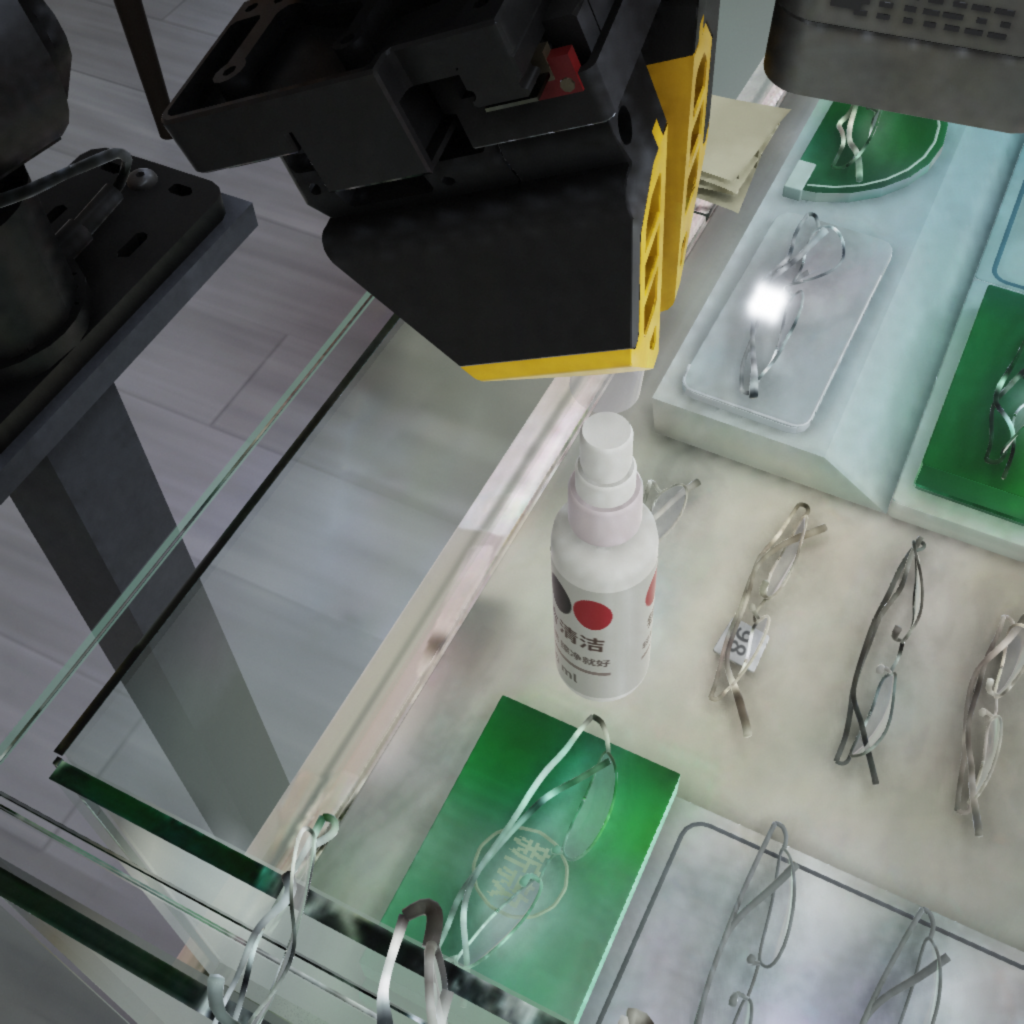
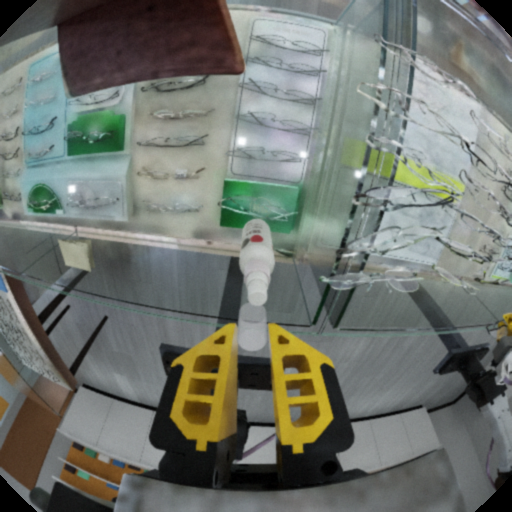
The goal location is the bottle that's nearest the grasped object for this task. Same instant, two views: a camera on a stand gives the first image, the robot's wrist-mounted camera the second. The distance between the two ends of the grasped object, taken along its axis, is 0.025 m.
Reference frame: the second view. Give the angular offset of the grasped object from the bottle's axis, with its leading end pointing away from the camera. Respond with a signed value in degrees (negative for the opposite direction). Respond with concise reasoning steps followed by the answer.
Leading end at (252, 313)
20 mm back along its center line: (252, 335)
If it were straight, that would be at (251, 338)
The difference has a component of 2.5 px toward the camera
At about 1.22 px/mm, that's 2.5 / 1.22 = 2.0 mm
Its rear end leans asin(2.0 / 20) = 6° that way, so its leading end points away from the camera
Answer: 6
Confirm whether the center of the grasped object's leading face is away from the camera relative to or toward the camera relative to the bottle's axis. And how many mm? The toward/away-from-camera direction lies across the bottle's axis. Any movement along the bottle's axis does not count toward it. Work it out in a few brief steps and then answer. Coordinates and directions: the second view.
The second view: leading end at (252, 313), bottle at (257, 299)
The first view: leading end at (604, 386), bottle at (606, 429)
Let g be the gap along the axis, d the offset away from the second view's camera, and s the offset to the right in the second view
s ≈ -2.7 mm
In the second view it looks 8.7 mm out along the axis: 0.63 g + 0.78 d + 0.01 s = 8.7
In the first view it looks -0.7 mm across the axis (right is positive): -0.96 d - 0.28 s = -0.7
Solving: g = 12.0 mm, d = 1.5 mm
Answer: Away, 1.5 mm
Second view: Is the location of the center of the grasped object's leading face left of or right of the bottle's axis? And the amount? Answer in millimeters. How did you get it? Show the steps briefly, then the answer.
Leading end at (252, 313), bottle at (257, 299)
Gap along the axis ≈ 11.9 mm
Pushed straight on, it lands at (253, 300)
Its miss has a component of 4.2 px left
Scale that way ≈ 1.56 px/mm
Offset = 4.2 / 1.56 = 2.7 mm
Answer: Left, 2.7 mm
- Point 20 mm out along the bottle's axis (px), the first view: (608, 371)
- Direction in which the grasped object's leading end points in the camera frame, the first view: [-0.05, 0.56, 0.83]
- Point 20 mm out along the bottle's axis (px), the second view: (257, 320)
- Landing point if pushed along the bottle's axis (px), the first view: (603, 420)
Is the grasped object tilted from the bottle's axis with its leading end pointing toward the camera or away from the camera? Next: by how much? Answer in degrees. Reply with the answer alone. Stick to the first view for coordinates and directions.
Away, 2°
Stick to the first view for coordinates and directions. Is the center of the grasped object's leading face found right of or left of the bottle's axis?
Left
